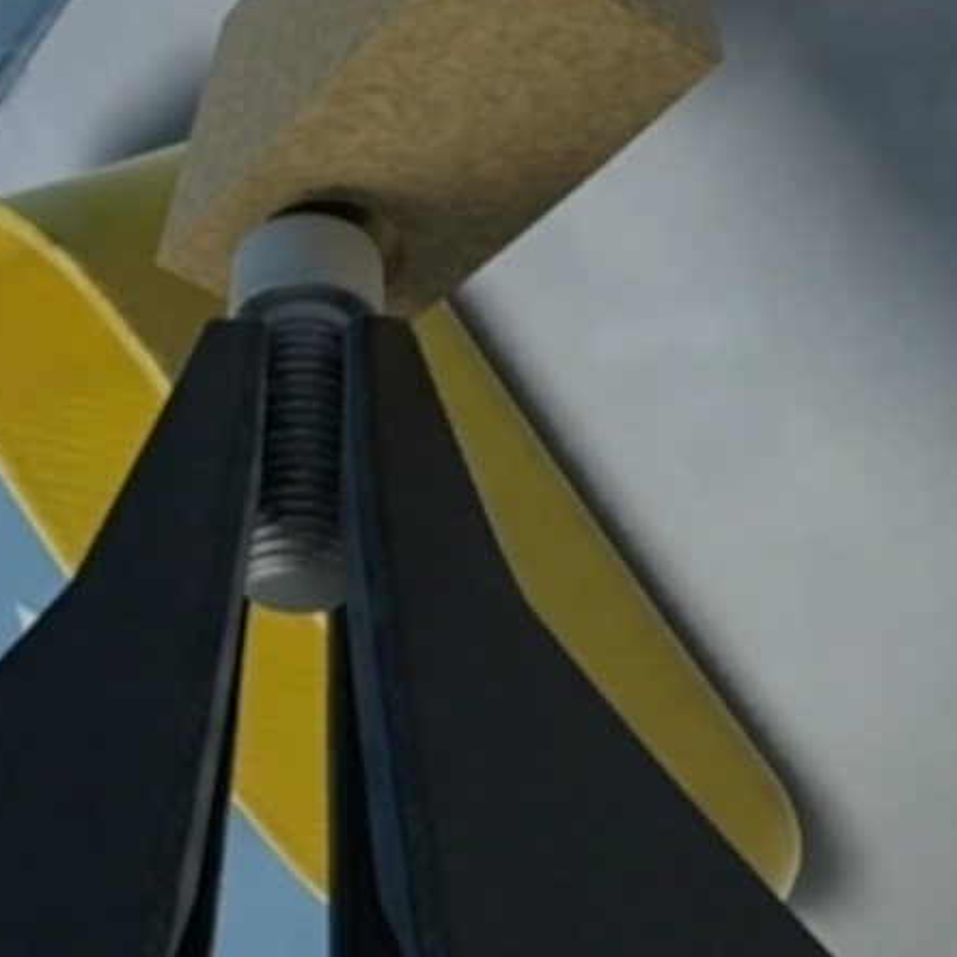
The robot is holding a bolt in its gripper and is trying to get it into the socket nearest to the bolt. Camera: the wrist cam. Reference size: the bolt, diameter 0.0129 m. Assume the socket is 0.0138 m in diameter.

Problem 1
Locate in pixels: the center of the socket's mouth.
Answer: (331, 250)
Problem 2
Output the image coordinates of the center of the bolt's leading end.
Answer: (307, 259)
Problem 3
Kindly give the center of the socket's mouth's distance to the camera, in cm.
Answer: 11.5 cm
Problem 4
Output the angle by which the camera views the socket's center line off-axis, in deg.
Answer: 49.1°
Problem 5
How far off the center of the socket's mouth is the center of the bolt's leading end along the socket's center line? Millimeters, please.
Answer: 3.8 mm
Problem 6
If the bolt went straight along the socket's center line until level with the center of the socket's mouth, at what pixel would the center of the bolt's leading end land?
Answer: (312, 228)
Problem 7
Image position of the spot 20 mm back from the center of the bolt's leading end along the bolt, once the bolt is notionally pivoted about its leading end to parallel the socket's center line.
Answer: (277, 447)
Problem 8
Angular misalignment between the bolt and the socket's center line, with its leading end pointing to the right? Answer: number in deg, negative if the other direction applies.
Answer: -5.3
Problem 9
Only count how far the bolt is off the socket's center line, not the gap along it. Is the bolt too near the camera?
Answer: Yes
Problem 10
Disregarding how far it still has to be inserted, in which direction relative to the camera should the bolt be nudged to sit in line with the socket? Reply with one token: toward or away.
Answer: away
